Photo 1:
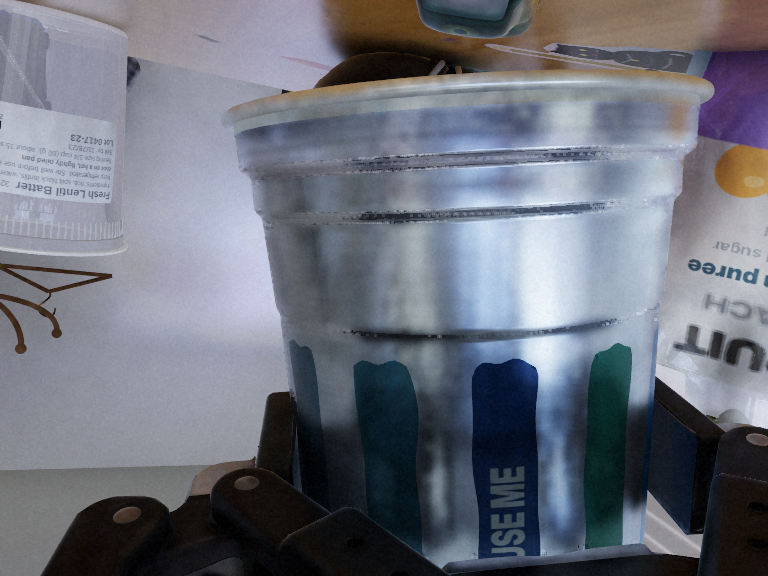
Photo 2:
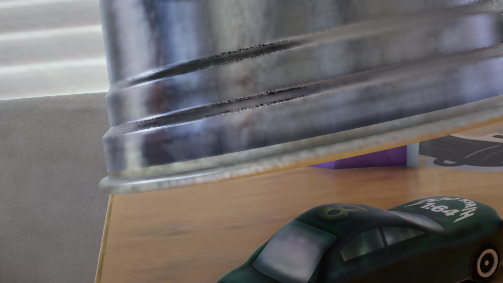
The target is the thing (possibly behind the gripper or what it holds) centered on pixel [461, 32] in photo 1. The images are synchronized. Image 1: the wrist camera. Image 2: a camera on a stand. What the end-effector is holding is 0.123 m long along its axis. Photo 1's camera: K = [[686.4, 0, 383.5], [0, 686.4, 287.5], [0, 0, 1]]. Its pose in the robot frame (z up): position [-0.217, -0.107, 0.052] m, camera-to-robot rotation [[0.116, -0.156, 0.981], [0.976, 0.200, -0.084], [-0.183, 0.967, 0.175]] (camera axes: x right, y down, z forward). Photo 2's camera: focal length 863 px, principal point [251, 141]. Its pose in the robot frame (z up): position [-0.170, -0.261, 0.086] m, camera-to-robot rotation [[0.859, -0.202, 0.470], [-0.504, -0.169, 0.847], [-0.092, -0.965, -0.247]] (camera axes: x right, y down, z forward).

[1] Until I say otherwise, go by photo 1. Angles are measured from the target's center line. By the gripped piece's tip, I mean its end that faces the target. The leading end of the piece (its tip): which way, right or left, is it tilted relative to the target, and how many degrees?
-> Left, 13°

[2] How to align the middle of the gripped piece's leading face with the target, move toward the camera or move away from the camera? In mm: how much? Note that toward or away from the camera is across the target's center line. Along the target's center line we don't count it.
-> 2 mm away

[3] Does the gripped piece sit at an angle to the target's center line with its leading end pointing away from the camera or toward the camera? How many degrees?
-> 0°

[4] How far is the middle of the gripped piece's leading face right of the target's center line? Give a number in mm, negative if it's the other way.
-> 2

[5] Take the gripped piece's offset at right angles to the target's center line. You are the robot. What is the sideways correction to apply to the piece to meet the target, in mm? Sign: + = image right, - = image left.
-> -2 mm

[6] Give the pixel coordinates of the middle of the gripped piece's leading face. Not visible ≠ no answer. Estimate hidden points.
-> [457, 106]

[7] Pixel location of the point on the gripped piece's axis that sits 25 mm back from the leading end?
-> [461, 227]

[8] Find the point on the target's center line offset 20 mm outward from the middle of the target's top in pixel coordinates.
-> [442, 130]

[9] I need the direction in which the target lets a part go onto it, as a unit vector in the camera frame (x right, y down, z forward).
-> [0.18, -0.97, -0.18]

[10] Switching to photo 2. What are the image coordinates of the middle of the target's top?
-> [341, 210]

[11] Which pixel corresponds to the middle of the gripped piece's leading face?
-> [323, 144]

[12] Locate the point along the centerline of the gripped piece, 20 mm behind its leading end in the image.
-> [304, 53]

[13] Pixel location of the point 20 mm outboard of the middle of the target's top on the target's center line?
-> [335, 121]

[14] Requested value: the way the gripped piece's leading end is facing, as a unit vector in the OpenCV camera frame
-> [0.20, 0.98, 0.05]

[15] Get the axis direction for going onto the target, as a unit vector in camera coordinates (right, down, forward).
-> [0.09, 0.96, 0.25]

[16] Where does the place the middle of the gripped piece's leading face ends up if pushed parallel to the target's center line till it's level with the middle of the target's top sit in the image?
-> [328, 210]

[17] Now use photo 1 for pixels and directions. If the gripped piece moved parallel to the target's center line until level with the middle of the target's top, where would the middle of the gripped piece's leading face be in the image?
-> [472, 32]
